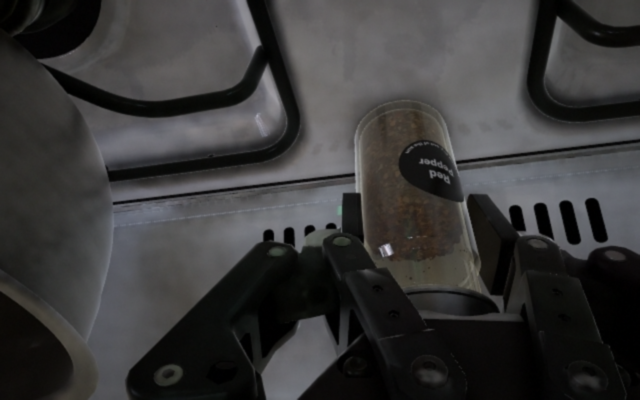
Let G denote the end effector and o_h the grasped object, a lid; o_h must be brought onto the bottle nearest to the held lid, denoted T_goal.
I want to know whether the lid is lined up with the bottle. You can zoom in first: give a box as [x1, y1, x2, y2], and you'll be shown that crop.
[310, 180, 530, 400]
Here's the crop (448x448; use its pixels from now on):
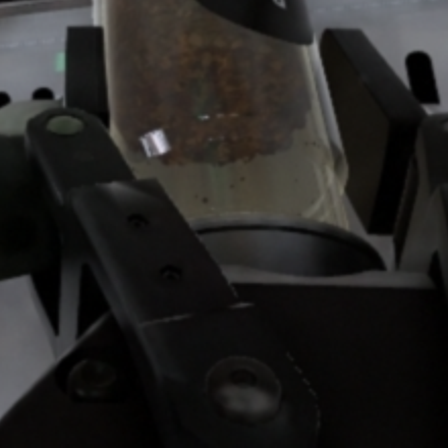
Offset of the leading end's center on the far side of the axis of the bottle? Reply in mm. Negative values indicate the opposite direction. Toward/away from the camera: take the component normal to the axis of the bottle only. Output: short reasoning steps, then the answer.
Leading end at (234, 284), bottle at (231, 269)
Gap along the axis ≈ 3.5 mm
Pushed straight on, it lands at (232, 264)
Its miss has a component of 5.1 px closer to the camera
Scale that way ≈ 2.86 px/mm
Offset = 5.1 / 2.86 = 1.8 mm
=> -1.8
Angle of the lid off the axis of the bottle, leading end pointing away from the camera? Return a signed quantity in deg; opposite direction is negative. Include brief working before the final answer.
Leading end at (234, 284)
10 mm back along its center line: (242, 345)
If it were straight, that would be at (243, 344)
The difference has a component of 0.2 px farther from the camera
At about 2.64 px/mm, that's 0.2 / 2.64 = 0.1 mm
Its back end leans asin(0.1 / 10) = 1° that way, so its leading end points closer to the camera
=> -1
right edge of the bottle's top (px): (356, 259)
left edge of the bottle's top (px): (113, 278)
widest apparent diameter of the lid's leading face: 295 px
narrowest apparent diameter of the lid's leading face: 130 px
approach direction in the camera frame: [0.04, -0.75, 0.66]
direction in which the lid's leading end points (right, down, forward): [0.04, -0.75, 0.66]
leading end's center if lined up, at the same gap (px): (234, 289)
